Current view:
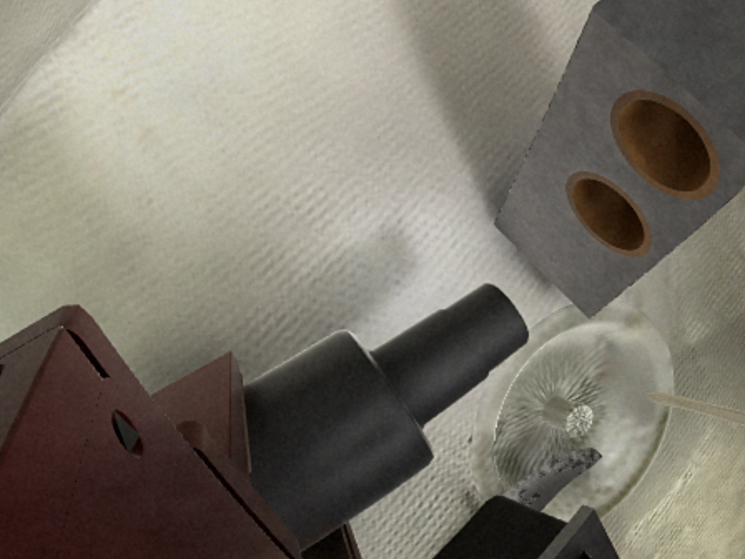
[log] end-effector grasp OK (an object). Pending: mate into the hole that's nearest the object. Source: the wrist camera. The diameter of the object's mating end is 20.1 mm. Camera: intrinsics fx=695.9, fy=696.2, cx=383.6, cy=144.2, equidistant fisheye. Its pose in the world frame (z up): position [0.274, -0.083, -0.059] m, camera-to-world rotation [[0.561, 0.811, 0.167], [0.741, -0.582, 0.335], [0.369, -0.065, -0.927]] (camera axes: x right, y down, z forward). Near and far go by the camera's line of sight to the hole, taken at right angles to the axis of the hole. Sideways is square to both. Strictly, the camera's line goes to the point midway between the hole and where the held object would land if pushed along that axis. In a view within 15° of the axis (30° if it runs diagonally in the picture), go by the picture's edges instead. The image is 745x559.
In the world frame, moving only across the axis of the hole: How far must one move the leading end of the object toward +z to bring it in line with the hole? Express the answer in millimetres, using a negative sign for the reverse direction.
+8

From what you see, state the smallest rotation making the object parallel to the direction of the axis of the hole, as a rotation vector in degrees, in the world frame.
[-7, 0, 5]

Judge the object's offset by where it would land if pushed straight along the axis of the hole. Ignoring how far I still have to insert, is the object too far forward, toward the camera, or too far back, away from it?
It's too far back.

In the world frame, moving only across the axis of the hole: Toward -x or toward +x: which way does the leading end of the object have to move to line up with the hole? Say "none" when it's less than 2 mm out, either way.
-x

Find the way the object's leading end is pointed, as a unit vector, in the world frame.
[0.09, 0.99, 0.13]

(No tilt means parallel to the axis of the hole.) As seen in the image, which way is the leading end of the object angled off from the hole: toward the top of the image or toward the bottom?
bottom

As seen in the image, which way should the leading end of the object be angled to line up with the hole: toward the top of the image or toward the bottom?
top

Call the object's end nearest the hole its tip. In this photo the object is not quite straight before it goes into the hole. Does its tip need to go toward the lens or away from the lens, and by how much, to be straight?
Away from the lens, 4°

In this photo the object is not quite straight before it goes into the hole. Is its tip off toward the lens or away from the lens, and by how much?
Toward the lens, 4°

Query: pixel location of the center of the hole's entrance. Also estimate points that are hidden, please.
(607, 215)

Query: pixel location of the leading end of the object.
(507, 311)

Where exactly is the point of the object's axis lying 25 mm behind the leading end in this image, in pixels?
(419, 373)

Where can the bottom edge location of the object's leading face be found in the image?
(530, 341)

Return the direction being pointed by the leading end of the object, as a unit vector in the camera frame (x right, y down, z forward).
[0.83, -0.51, 0.23]

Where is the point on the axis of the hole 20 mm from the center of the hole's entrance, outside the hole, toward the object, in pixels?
(553, 270)

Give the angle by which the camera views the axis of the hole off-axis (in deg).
61

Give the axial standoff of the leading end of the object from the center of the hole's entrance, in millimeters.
32

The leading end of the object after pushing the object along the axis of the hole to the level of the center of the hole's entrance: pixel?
(594, 225)

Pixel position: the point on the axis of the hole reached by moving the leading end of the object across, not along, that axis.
(518, 305)

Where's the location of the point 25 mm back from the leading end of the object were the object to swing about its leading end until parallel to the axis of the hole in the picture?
(429, 384)
